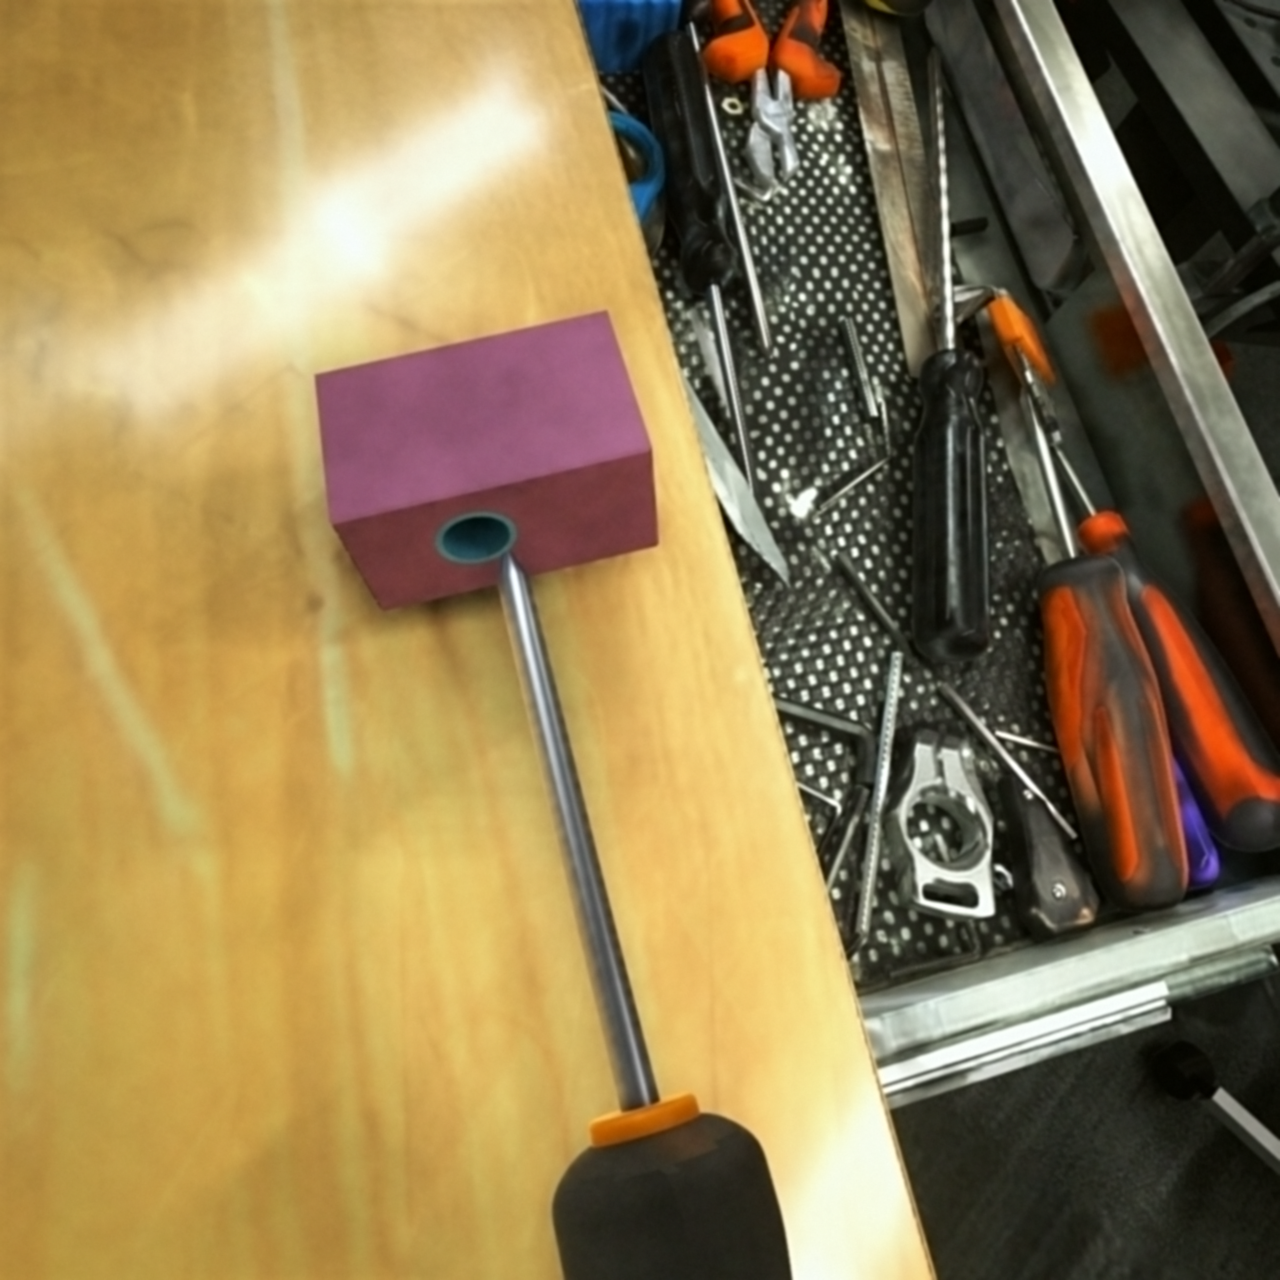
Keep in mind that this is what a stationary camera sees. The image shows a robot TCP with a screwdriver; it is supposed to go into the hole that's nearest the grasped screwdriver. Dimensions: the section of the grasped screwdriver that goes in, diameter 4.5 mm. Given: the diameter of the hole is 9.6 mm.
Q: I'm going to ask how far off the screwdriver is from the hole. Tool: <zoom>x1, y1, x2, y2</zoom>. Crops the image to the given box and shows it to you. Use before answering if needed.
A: <zoom>390, 380, 790, 780</zoom>
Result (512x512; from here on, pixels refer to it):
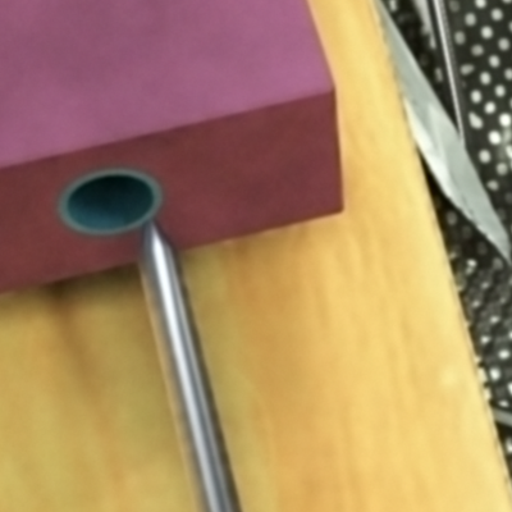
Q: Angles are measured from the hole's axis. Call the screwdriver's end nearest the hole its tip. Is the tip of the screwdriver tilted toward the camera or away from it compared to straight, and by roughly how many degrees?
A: Toward the camera, 7°
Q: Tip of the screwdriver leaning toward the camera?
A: Yes
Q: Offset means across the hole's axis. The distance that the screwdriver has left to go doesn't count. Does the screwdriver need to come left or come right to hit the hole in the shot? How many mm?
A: Left, 3.7 mm
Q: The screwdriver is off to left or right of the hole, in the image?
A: Right
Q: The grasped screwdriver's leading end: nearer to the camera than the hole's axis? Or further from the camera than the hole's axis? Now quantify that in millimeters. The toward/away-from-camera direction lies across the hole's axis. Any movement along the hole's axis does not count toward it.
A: 3.6 mm nearer
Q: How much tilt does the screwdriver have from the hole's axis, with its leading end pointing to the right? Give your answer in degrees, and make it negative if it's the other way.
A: -1
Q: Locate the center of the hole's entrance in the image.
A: (110, 202)
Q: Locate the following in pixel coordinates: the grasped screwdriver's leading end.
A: (150, 222)
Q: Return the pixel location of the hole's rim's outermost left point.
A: (66, 211)
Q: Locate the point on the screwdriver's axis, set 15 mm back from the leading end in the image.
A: (180, 350)
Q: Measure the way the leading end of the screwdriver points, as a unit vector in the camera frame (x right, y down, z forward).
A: [-0.26, -0.89, 0.37]
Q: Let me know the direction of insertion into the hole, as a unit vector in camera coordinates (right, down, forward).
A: [-0.24, -0.84, 0.48]
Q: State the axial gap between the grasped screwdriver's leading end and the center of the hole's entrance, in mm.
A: 6.2
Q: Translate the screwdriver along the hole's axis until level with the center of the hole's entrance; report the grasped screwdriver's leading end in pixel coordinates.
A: (140, 176)
